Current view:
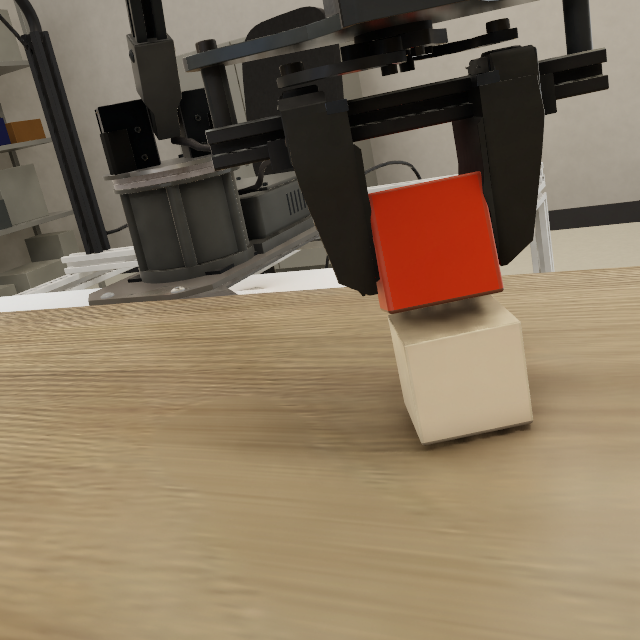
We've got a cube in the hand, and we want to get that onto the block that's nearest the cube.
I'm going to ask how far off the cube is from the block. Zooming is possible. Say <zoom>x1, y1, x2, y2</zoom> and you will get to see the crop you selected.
<zoom>340, 100, 610, 370</zoom>
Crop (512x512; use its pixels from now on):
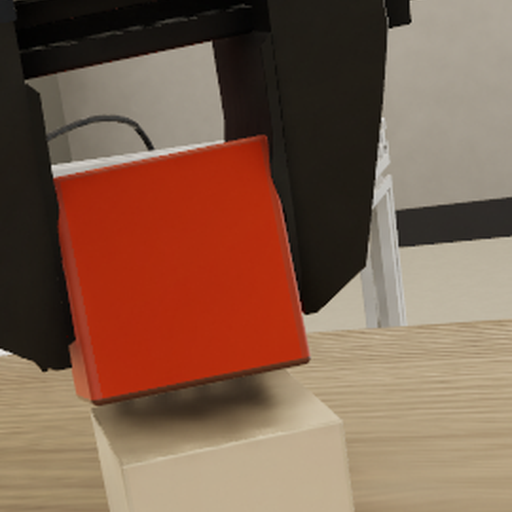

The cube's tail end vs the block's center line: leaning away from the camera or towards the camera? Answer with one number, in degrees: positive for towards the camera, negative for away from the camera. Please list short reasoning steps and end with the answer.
If it were straight, the cube would be seen about 73° from end-on
It's seen about 87° from end-on
Its tail end leans 87 - 73 = 14° away from the camera, so its bottom points towards the camera
Final answer: -14

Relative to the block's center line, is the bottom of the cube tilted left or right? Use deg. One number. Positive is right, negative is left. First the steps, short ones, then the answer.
Bottom at (187, 383)
30 mm back along its center line: (146, 174)
If it were straight, that would be at (153, 173)
The difference has a component of 8.0 px left
At about 7.34 px/mm, that's 8.0 / 7.34 = 1.1 mm
Its tail end leans asin(1.1 / 30) = 2° that way, so its bottom points right
Final answer: 2

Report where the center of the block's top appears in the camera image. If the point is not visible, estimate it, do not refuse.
(207, 412)

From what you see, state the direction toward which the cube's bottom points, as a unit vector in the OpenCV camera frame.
[0.20, 0.98, 0.04]

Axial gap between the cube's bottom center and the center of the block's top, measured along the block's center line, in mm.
4.8 mm

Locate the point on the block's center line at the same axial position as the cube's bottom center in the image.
(202, 380)

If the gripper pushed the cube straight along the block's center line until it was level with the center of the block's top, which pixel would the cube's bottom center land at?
(192, 414)

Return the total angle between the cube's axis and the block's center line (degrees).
14°
